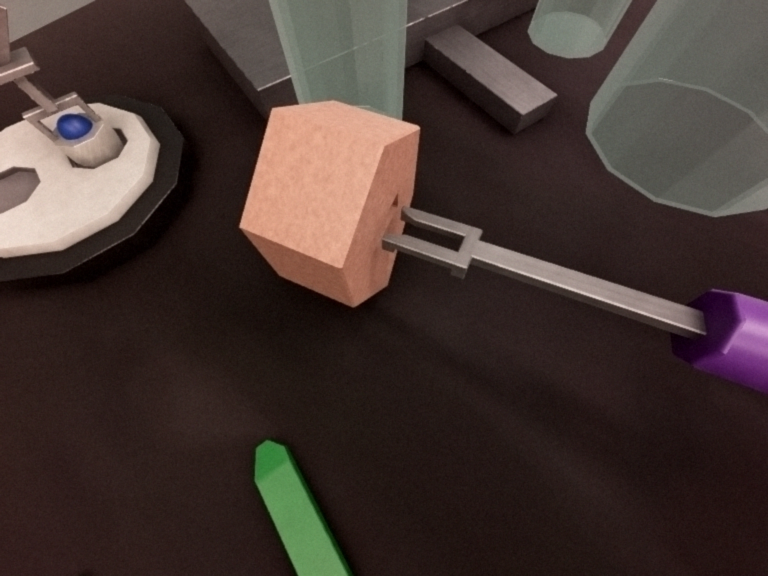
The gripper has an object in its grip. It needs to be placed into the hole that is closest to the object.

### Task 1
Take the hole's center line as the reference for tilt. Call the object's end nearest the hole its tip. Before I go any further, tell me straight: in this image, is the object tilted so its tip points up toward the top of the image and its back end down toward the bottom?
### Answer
No

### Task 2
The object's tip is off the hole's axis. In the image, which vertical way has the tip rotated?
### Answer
Down

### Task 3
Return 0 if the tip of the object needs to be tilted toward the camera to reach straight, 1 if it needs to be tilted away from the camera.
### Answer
0
